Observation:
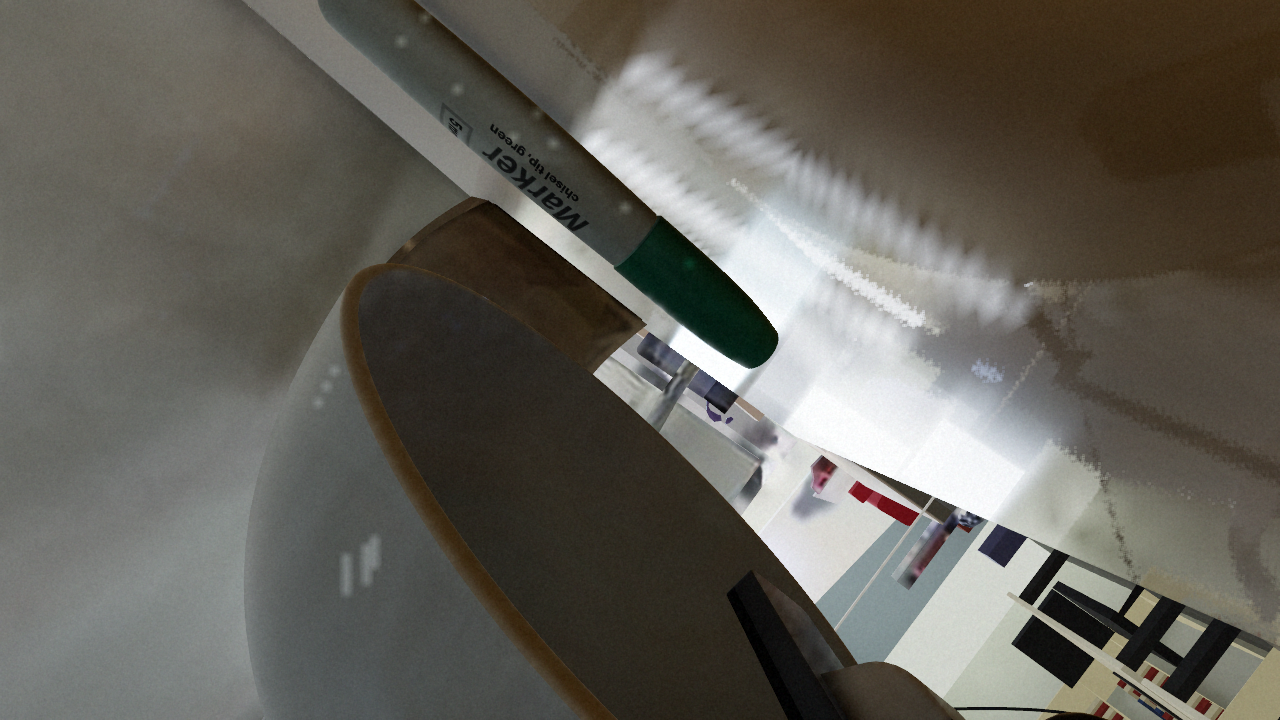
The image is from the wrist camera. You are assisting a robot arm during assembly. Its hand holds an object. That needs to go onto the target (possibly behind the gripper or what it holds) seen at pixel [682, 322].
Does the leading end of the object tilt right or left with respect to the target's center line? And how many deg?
right, 7 deg

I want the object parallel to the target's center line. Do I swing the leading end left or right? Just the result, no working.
left

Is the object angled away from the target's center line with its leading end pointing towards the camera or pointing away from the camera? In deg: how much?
towards, 1 deg

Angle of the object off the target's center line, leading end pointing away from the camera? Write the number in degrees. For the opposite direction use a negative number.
-1

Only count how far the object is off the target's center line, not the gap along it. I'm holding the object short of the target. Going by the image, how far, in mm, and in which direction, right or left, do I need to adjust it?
18.6 mm, left

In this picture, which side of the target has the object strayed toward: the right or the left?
It has strayed toward the right.

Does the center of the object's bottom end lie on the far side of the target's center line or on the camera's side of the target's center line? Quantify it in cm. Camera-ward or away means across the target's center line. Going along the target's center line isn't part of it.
Hard to tell from this view: probably between 1.10 cm to the camera's side and 0.10 cm to the camera's side. A closer look or another angle would help.

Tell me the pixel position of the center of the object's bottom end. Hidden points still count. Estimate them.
[650, 474]

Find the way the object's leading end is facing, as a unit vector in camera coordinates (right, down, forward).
[0.68, -0.73, -0.04]

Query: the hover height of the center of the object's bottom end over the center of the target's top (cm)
4.15 cm

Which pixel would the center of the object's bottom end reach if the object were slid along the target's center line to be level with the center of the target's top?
[734, 358]
